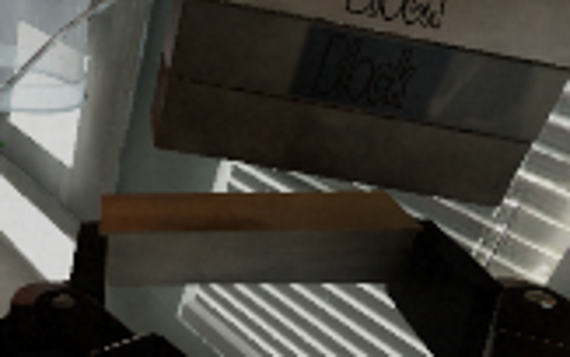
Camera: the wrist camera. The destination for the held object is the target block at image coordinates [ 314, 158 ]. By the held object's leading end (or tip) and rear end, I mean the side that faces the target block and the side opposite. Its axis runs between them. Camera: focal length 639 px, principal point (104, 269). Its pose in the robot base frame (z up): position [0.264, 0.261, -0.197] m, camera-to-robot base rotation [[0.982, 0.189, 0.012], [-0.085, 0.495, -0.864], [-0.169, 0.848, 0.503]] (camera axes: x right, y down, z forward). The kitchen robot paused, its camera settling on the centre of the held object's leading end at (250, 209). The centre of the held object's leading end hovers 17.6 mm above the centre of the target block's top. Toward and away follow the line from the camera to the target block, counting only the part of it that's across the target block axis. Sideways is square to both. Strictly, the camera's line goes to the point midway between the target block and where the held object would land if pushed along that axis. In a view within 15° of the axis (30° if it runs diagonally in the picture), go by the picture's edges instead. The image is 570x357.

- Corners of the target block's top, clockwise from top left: (148, 112), (449, 166), (500, 210), (152, 148)
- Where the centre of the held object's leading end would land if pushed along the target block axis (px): (272, 141)
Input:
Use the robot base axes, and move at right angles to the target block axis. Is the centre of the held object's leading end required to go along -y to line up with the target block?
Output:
No
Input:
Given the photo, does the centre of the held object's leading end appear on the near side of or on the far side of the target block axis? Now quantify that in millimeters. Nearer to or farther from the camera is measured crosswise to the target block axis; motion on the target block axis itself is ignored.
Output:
Can't tell exactly from this view: probably between 5.0 mm to the near side and 7.0 mm to the far side. A closer look or another angle would help.
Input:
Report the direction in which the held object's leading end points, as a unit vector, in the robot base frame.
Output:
[-0.20, -0.02, -0.98]
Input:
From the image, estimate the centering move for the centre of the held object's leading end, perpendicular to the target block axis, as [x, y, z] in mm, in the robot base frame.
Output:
[8.7, 6.6, 0.0]
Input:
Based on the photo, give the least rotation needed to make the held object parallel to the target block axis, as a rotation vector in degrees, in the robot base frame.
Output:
[1, -11, 0]
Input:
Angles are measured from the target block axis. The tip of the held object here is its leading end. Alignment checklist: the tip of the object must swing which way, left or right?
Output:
right
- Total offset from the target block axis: 10.9 mm
